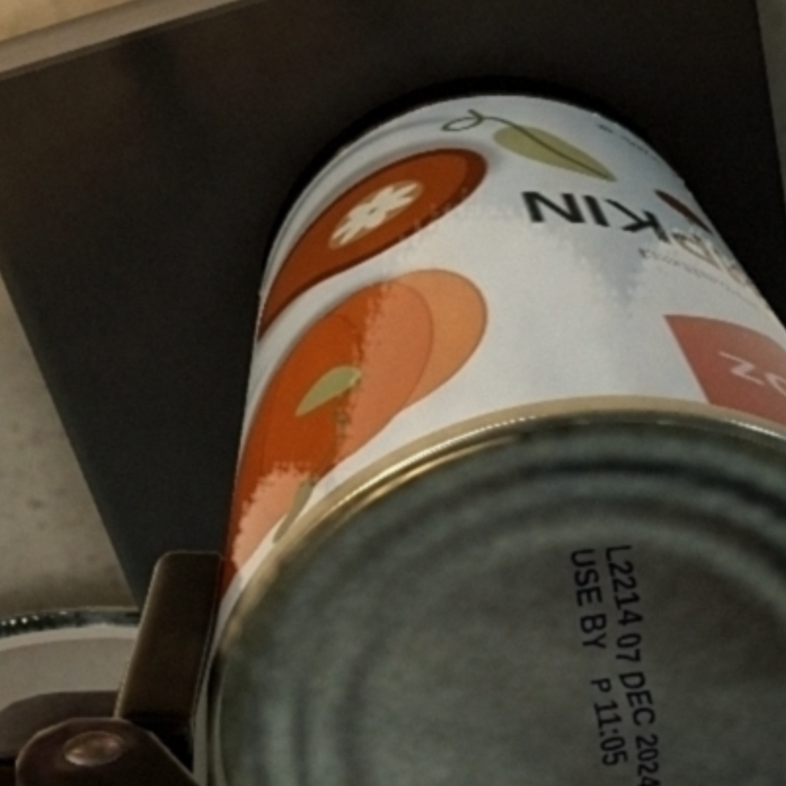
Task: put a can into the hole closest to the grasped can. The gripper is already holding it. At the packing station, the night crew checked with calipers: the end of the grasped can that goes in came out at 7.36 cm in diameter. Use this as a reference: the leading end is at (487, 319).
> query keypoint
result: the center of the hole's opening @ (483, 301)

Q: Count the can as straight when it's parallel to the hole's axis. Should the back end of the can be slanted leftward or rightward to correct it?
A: It should be slanted rightward.

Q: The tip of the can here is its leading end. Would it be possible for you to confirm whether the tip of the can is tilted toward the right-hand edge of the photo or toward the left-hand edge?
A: It is tilted toward the right-hand edge.
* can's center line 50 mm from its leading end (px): (520, 461)
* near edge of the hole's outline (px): (416, 89)
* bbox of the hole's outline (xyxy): [259, 75, 707, 498]
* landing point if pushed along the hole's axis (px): (481, 302)

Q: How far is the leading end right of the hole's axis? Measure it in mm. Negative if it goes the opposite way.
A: -0.2

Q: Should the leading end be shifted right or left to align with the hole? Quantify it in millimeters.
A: right, 0.2 mm
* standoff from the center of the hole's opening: 7.6 mm
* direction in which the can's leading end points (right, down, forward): [0.01, -0.47, 0.88]
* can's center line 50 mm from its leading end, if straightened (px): (532, 461)
